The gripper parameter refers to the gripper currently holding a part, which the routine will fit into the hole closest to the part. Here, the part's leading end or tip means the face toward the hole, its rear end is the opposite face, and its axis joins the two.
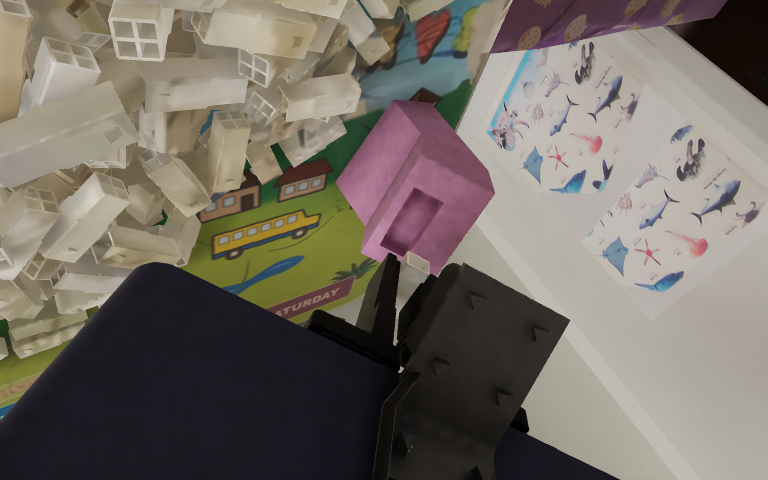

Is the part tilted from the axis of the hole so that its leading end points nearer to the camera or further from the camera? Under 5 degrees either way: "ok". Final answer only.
ok
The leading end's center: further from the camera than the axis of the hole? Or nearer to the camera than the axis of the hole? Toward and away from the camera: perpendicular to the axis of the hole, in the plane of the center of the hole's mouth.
Further
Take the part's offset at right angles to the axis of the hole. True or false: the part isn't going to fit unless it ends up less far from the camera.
True
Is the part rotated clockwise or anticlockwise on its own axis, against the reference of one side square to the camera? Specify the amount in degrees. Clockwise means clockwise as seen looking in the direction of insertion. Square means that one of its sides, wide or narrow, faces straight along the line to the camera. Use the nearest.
Clockwise, 27 degrees
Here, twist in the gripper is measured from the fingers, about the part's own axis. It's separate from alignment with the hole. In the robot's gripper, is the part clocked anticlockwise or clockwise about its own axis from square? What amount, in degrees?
0 degrees
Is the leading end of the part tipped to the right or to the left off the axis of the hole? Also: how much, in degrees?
Right, 1 degree
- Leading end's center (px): [401, 281]
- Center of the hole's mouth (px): [410, 224]
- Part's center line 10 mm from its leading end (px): [400, 295]
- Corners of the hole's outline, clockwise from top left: [414, 187], [443, 202], [406, 258], [378, 244]
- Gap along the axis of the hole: 20.7 mm
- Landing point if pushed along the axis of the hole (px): [402, 253]
